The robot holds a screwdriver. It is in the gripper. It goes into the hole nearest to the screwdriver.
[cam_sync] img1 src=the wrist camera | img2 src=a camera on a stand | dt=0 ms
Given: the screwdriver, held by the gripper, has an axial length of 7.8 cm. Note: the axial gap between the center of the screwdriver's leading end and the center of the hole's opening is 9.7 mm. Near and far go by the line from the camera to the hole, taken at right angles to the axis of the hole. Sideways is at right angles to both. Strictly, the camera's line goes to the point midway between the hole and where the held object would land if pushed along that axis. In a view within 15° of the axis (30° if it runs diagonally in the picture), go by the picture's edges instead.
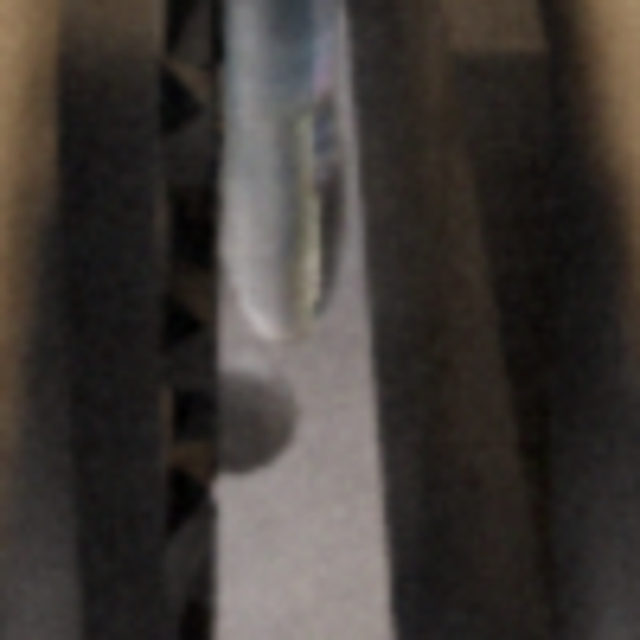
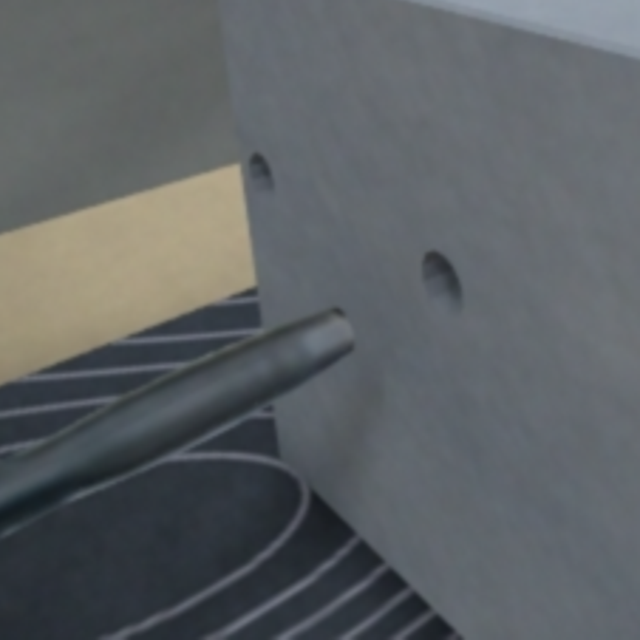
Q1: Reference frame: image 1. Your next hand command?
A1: Move the screwdriver 3 mm left and 3 mm toward the camera. Then push it straight in.
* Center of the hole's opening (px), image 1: (235,412)
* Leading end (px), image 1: (285,303)
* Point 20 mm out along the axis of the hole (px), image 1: (226,285)
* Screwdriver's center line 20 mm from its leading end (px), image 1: (285,145)
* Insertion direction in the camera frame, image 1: [0.01, 0.59, 0.81]
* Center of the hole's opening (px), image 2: (442,285)
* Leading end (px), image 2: (342,329)
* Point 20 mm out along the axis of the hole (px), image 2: (256,373)
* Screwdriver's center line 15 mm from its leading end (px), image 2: (190,403)
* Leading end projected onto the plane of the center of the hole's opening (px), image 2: (423,290)
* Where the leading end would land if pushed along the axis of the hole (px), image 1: (286,362)
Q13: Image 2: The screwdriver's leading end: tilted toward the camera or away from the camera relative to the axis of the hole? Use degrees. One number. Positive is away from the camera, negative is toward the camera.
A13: -1
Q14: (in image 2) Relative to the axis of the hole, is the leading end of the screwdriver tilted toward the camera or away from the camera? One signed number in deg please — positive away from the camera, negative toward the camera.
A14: -1
